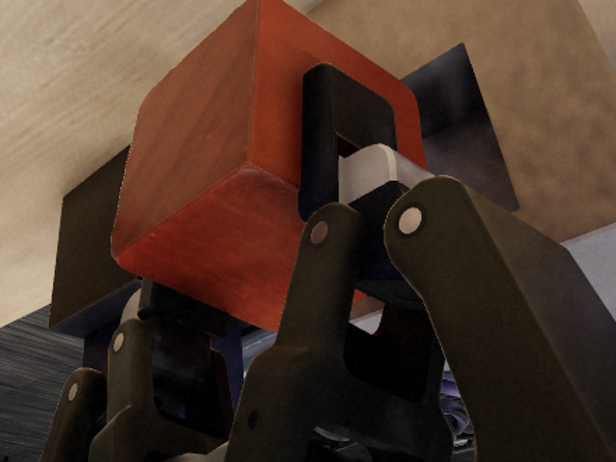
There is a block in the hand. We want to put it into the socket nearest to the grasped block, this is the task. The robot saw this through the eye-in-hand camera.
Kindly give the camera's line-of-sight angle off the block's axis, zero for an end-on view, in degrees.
52.3
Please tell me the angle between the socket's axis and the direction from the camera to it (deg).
41.9
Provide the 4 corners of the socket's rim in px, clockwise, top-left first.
(315, 130), (463, 41), (521, 209), (339, 285)
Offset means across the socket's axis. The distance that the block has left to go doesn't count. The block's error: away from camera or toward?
Toward the camera.
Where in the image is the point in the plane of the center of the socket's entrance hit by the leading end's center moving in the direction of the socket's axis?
(386, 233)
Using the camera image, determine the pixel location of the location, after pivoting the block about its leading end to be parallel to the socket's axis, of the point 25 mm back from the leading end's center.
(278, 179)
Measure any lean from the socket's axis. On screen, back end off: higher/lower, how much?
Higher, 1.6°
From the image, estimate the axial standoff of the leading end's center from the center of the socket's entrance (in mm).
15.7
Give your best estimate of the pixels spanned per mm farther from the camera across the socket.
2.9
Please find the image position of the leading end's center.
(347, 214)
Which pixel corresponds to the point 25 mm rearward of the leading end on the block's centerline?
(271, 172)
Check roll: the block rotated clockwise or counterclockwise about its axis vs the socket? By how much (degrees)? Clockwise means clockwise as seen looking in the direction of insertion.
1.4 degrees clockwise
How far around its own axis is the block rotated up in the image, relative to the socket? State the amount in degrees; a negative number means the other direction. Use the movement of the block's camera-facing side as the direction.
-1.4
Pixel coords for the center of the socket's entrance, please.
(401, 163)
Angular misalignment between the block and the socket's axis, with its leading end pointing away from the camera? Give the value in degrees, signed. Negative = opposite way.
-8.8
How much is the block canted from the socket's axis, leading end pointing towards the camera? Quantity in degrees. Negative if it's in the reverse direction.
8.8
